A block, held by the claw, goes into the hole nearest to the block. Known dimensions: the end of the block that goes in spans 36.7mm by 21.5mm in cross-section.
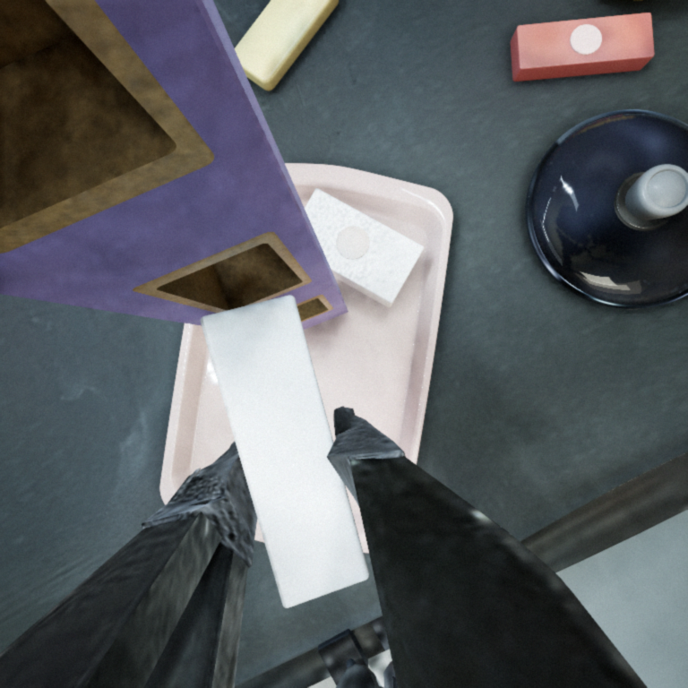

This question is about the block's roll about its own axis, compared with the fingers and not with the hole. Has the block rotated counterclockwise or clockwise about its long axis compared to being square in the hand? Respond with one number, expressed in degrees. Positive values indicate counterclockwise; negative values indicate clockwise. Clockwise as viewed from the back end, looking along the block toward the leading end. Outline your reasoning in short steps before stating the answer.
Across its leading end, its midline runs from (216,319) to (294,300)
Square in the fingers, that would run from (218,319) to (293,299)
So it's rolled about 9° clockwise
Answer: -9
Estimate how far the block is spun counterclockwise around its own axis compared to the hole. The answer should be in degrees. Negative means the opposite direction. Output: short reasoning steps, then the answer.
Across its leading end, its midline runs from (216,319) to (294,300)
Matched to the hole, that would run from (218,319) to (293,299)
So it's rolled about 10° clockwise
Answer: -10
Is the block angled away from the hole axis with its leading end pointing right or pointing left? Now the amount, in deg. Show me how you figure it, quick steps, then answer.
Leading end at (255,309)
50 mm back along its center line: (303,481)
If it were straight, that would be at (321,483)
The difference has a component of 17.1 px left
At about 3.73 px/mm, that's 17.1 / 3.73 = 4.6 mm
Its back end leans asin(4.6 / 50) = 5° that way, so its leading end points right
Answer: 5° right
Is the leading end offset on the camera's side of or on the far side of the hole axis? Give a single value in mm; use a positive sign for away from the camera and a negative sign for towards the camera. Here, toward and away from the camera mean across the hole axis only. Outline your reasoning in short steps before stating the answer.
Leading end at (255,309), hole at (244,284)
Gap along the axis ≈ 5.5 mm
Pushed straight in, it lands at (248,291)
Its miss has a component of 7.6 px away from the camera
Scale that way ≈ 1.09 px/mm
Offset = 7.6 / 1.09 = 7.0 mm
Answer: 7.0
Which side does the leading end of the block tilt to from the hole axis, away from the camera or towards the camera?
Towards
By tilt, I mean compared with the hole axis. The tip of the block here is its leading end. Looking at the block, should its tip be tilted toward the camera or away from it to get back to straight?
away
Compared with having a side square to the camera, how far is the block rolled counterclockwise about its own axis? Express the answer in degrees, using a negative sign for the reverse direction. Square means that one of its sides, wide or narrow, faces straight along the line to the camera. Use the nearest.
5
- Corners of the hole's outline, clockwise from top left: (153,288), (266,241), (303,282), (230,311)
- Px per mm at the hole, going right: 4.0
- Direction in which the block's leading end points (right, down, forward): [-0.25, -0.96, -0.07]
